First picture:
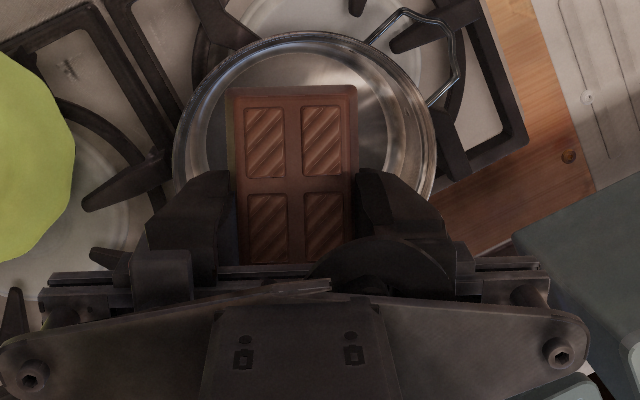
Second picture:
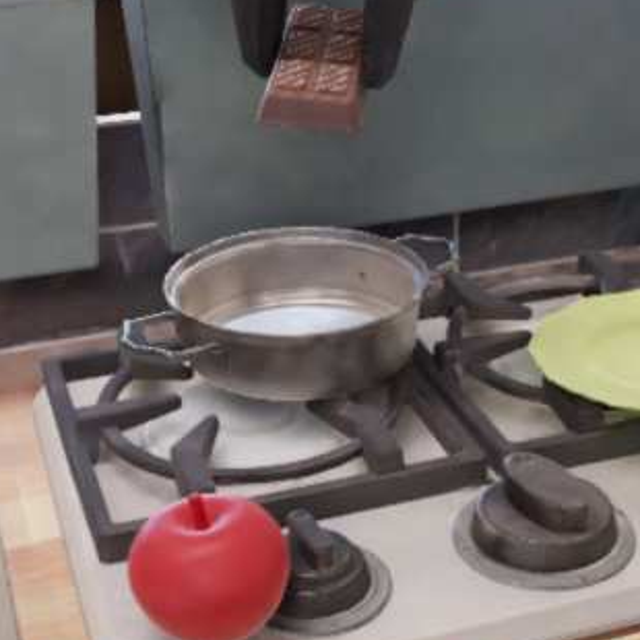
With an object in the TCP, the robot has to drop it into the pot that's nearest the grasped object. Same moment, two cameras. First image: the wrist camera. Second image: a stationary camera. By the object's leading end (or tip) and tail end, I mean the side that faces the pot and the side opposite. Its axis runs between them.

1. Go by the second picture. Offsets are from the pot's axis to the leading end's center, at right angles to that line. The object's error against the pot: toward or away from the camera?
Toward
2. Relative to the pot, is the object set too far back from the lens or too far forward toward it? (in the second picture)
Too far forward toward the lens, 12 mm.
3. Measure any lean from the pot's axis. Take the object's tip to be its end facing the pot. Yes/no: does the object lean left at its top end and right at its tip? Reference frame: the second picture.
no
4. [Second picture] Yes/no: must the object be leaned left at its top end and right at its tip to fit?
yes
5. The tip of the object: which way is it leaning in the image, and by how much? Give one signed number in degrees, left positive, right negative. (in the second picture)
4°
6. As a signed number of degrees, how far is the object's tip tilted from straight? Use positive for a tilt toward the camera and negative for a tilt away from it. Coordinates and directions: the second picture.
-13°
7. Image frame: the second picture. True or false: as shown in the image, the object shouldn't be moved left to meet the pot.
False
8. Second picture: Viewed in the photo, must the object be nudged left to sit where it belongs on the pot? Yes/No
Yes
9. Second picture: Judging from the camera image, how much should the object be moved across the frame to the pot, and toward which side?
11 mm toward the left
